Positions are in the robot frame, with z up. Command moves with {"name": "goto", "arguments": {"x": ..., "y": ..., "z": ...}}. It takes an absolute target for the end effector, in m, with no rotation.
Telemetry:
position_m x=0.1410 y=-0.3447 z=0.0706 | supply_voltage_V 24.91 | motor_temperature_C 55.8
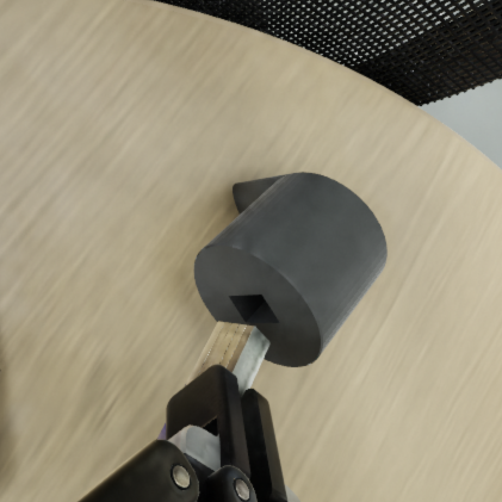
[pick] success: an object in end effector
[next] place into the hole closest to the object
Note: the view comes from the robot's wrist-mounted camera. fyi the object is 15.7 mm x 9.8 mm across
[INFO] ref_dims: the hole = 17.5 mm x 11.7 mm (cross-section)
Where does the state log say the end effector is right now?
x=0.1410 y=-0.3447 z=0.0706
